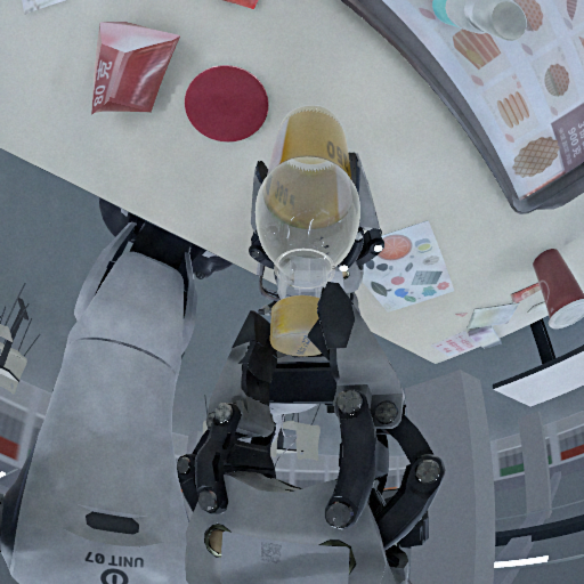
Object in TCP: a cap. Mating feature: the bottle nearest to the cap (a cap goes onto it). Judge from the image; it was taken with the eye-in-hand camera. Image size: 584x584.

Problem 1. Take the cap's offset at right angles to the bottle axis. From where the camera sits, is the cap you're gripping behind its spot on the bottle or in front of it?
Behind
